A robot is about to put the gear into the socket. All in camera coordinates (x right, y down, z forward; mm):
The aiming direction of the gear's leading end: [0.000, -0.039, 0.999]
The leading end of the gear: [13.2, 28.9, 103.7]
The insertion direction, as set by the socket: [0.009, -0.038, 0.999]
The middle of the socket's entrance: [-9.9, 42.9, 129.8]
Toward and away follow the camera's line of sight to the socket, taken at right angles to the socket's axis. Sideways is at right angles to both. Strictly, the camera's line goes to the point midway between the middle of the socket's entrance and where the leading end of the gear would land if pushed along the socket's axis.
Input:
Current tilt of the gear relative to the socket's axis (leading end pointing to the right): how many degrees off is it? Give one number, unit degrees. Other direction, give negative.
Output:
-0.5
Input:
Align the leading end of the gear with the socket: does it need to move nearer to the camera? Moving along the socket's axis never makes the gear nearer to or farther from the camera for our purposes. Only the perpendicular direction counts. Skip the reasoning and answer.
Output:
No
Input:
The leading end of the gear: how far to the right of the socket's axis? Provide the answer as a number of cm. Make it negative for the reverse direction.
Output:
2.35
